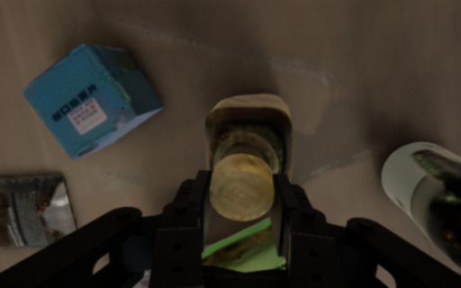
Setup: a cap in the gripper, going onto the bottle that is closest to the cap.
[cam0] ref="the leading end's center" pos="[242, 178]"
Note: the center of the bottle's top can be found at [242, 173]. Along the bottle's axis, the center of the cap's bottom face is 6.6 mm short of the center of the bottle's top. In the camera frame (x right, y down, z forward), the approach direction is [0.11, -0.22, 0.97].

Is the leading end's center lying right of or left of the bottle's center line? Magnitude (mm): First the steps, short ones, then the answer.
Leading end at [242, 178], bottle at [242, 173]
Gap along the axis ≈ 6.6 mm
Pushed straight on, it lands at [243, 174]
Its miss has a component of 0.7 px right
Scale that way ≈ 1.97 px/mm
Offset = 0.7 / 1.97 = 0.4 mm
=> 0.4 mm right
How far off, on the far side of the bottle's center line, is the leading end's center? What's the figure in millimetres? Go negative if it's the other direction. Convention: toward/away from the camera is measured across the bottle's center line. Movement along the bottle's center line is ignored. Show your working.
Leading end at [242, 178], bottle at [242, 173]
Gap along the axis ≈ 6.6 mm
Pushed straight on, it lands at [243, 174]
Its miss has a component of 0.6 px away from the camera
Scale that way ≈ 1.87 px/mm
Offset = 0.6 / 1.87 = 0.3 mm
=> 0.3
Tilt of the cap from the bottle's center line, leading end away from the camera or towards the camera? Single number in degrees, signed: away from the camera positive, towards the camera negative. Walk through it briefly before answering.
Leading end at [242, 178]
10 mm back along its center line: [242, 191]
If it were straight, that would be at [240, 186]
The difference has a component of 4.9 px away from the camera
At about 2.05 px/mm, that's 4.9 / 2.05 = 2.4 mm
Its rear end leans asin(2.4 / 10) = 14° that way, so its leading end points towards the camera
=> -14
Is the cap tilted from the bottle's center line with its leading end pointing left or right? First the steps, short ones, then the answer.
Leading end at [242, 178]
10 mm back along its center line: [242, 191]
If it were straight, that would be at [240, 186]
The difference has a component of 3.3 px right
At about 2.18 px/mm, that's 3.3 / 2.18 = 1.5 mm
Its rear end leans asin(1.5 / 10) = 9° that way, so its leading end points left
=> Left
